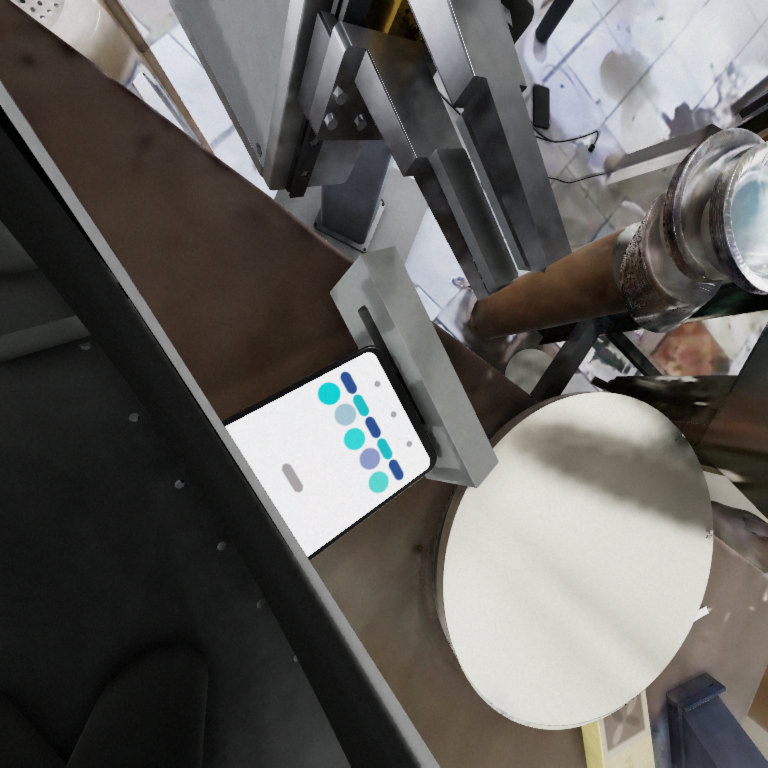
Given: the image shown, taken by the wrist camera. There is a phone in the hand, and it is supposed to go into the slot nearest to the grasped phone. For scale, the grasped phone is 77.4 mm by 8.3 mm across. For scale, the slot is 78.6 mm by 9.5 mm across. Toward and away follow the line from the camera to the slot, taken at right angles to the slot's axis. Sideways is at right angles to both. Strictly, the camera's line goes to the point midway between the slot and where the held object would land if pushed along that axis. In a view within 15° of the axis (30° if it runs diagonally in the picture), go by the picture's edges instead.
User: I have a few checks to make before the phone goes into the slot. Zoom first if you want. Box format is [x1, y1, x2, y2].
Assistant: [210, 180, 540, 510]
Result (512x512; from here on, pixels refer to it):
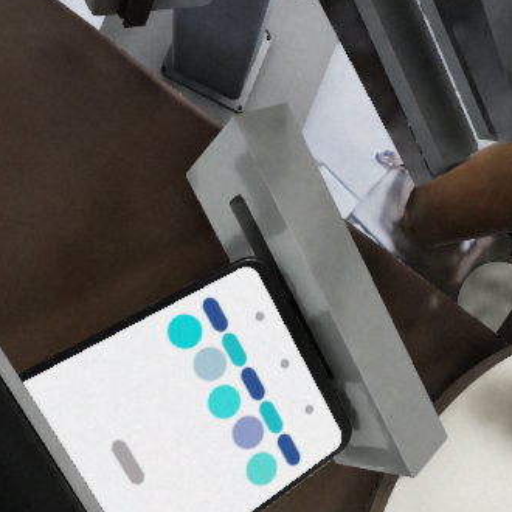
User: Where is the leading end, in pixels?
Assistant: (309, 345)
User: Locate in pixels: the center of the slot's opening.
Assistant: (284, 295)
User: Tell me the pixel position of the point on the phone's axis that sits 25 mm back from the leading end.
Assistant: (250, 382)
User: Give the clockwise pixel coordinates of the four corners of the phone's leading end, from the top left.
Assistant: (261, 261), (268, 257), (356, 429), (345, 424)
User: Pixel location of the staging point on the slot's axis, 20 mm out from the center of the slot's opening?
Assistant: (243, 319)
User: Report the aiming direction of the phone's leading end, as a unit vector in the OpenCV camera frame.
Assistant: [0.82, -0.48, 0.30]
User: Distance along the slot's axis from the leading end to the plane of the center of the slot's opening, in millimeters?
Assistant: 3.6 mm
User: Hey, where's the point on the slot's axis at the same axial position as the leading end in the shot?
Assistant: (277, 299)
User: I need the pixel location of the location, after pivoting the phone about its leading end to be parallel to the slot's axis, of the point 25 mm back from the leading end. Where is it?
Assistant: (258, 382)
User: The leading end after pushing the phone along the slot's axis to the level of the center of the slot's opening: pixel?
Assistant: (315, 340)
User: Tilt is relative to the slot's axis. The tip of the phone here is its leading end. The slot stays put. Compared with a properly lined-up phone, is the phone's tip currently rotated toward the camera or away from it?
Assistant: The tip is rotated 15° toward the camera.
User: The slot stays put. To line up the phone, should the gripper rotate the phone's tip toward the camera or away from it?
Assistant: Rotate the tip 15° away from the camera.
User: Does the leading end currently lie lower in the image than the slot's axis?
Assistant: yes
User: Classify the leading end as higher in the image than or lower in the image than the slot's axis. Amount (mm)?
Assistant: 20.2 mm lower
